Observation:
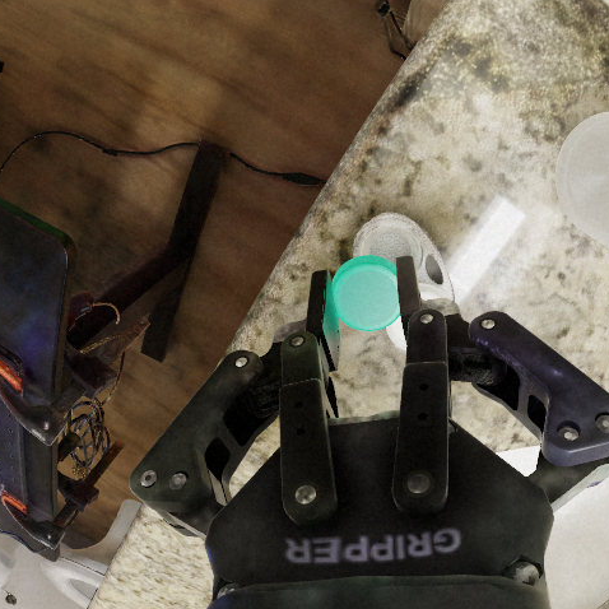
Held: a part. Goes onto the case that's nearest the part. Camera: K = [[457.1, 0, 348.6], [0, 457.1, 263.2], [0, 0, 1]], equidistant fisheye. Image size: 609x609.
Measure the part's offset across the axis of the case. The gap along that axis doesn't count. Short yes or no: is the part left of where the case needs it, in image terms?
Yes
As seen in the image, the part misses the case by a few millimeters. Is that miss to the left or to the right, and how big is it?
To the left, 9.3 mm
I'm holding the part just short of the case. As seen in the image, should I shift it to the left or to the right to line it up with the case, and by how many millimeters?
To the right, 9.3 mm
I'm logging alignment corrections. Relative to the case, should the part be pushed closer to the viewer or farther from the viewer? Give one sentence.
It should be pushed closer to the viewer.
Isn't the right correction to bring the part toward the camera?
Yes
